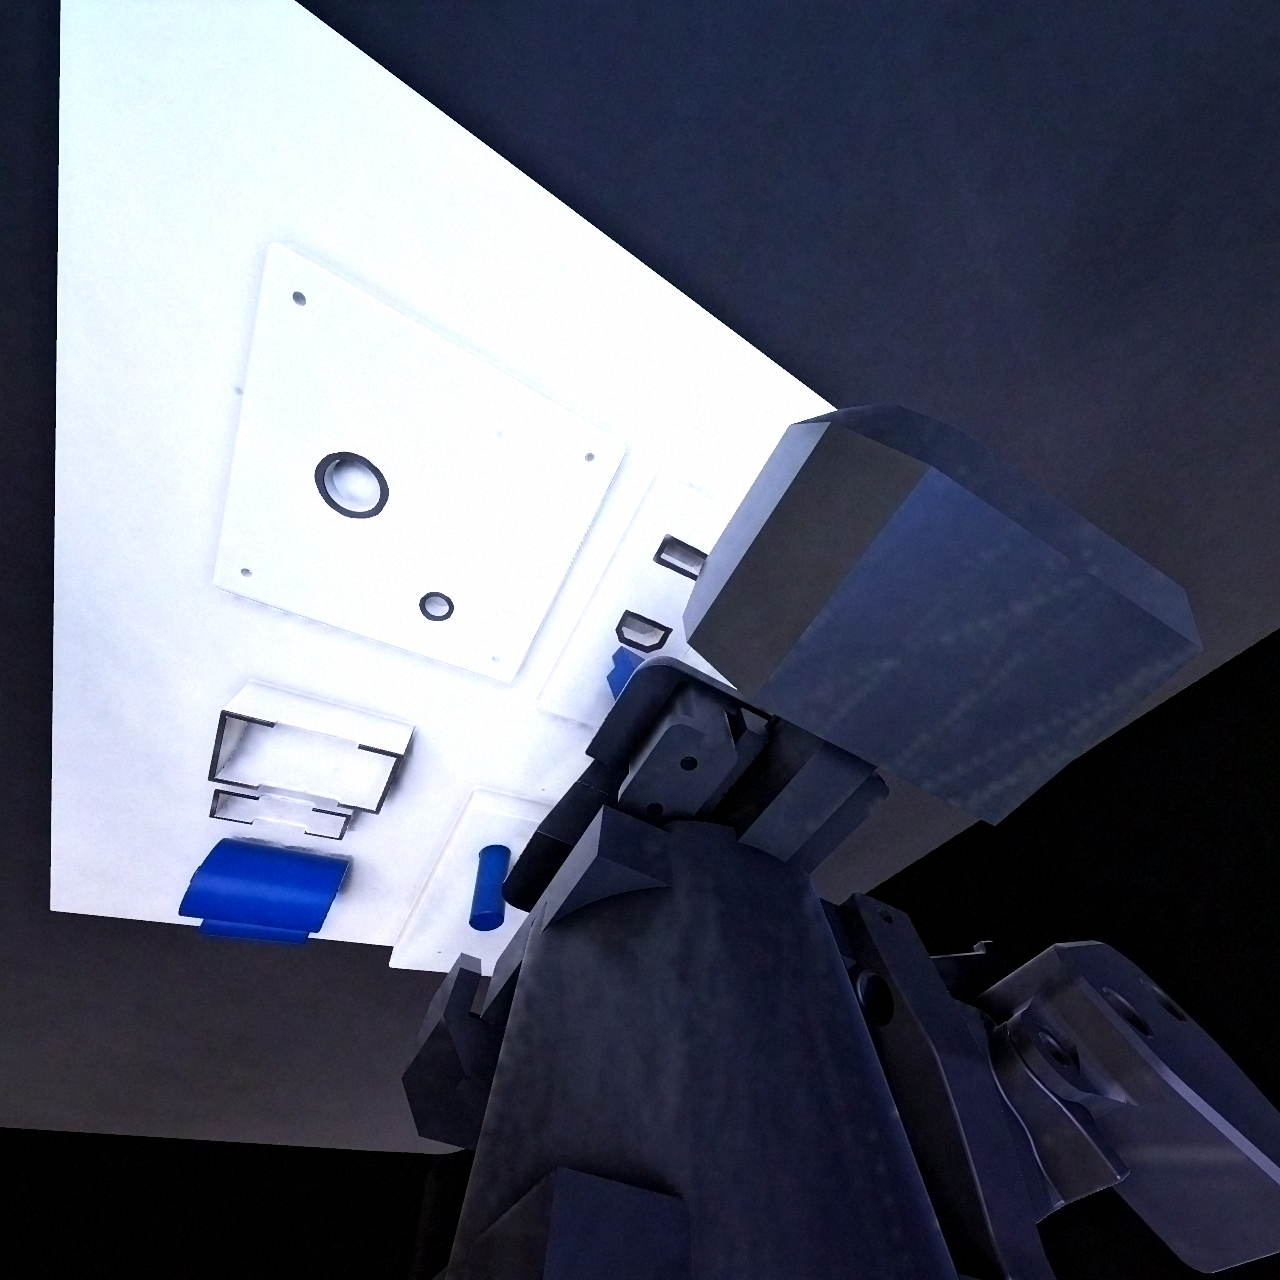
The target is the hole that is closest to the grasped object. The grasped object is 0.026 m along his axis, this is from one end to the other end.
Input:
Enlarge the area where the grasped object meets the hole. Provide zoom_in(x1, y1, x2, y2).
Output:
zoom_in(580, 560, 720, 700)
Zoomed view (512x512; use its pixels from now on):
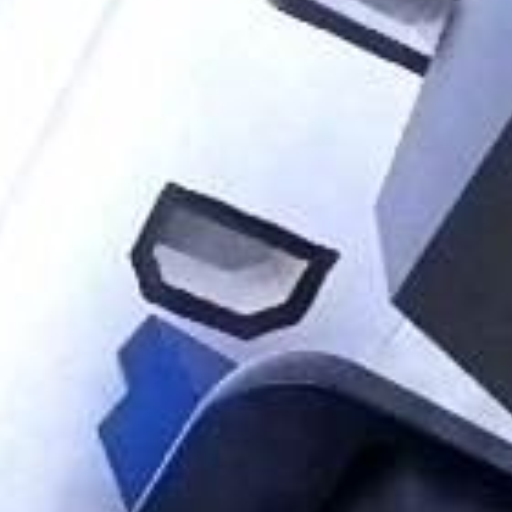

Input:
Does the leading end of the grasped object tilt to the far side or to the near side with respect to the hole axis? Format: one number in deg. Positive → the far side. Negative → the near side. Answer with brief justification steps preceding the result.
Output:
If it were straight, the grasped object would be seen about 33° from end-on
It's seen about 39° from end-on
Its tail end leans 39 - 33 = 6° to the far side, so its leading end points to the near side
Final answer: -6

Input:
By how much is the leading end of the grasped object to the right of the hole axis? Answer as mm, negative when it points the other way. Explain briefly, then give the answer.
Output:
Leading end at (183, 371), hole at (226, 269)
Gap along the axis ≈ 17.9 mm
Pushed straight in, it lands at (162, 291)
Its miss has a component of 67.1 px left
Scale that way ≈ 8.4 px/mm
Offset = 67.1 / 8.4 = 8.0 mm
Final answer: -8.0

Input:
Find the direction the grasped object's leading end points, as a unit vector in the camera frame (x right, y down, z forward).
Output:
[-0.27, -0.54, 0.80]

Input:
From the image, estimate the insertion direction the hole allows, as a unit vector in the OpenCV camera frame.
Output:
[-0.16, -0.49, 0.86]

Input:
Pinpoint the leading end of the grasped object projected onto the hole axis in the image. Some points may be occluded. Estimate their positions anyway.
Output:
(252, 348)
